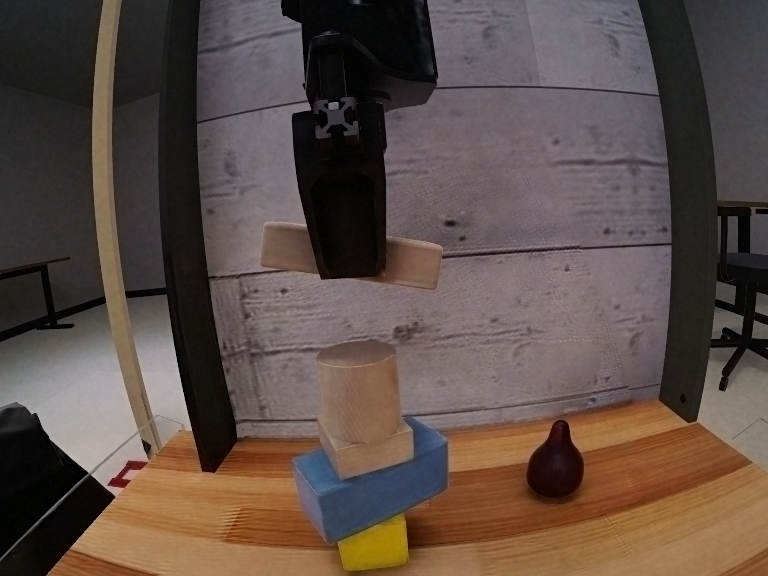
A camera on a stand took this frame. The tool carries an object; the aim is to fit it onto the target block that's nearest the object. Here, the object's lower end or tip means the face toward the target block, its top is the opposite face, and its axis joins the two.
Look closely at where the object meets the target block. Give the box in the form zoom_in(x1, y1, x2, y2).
zoom_in(190, 190, 460, 460)
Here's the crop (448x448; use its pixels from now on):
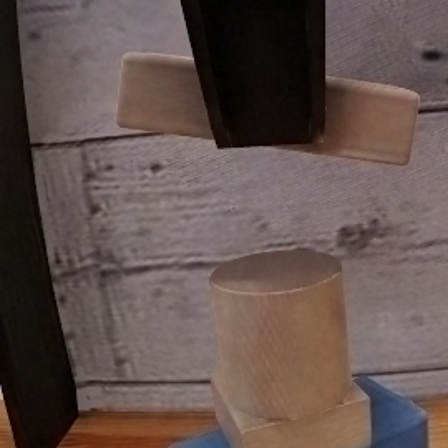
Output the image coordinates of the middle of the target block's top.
(275, 268)
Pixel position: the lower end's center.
(263, 139)
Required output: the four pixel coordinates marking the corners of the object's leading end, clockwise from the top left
(112, 127), (142, 115), (388, 148), (410, 168)
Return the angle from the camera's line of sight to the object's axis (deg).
83°
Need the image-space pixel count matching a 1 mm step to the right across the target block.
4.6
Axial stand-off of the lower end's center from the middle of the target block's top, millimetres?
27.5 mm
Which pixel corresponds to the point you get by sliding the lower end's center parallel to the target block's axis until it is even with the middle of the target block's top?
(275, 256)
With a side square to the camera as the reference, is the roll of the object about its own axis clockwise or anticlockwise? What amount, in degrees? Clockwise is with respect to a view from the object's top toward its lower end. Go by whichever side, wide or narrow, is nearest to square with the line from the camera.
Clockwise, 1°
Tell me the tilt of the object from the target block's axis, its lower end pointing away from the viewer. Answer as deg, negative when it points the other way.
0
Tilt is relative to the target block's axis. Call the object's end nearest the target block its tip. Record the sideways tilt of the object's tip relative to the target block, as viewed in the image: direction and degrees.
Left, 13°
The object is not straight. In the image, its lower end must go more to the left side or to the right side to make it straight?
right
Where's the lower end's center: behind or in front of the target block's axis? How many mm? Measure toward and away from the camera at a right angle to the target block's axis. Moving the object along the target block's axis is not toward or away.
Behind, 8.7 mm
